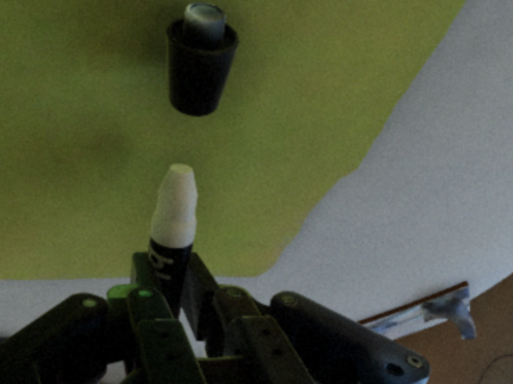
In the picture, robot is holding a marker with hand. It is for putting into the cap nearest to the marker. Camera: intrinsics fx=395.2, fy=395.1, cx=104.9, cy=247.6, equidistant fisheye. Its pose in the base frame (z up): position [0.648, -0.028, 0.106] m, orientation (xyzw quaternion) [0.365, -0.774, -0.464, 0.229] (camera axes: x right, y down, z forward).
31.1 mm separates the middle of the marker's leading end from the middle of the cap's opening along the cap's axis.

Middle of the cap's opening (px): [193, 98]
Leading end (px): [181, 168]
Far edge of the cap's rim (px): [195, 83]
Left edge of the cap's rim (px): [169, 94]
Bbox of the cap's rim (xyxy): [169, 83, 217, 115]
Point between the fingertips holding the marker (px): [163, 272]
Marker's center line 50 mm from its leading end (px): [165, 277]
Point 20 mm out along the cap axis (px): [186, 142]
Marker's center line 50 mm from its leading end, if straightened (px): [169, 235]
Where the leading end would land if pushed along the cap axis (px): [192, 103]
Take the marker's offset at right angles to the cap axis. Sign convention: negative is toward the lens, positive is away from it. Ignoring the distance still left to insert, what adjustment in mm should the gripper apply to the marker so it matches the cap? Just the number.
2.3
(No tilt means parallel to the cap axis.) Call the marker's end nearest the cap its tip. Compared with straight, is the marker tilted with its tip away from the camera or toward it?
It's tilted with its tip away from the camera.
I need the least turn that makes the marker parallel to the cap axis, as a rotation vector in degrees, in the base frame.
[-16, -22, 5]
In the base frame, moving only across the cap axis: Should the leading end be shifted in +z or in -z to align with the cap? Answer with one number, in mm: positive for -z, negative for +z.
2.2
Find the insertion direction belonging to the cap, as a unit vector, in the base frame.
[0.81, -0.59, 0.02]
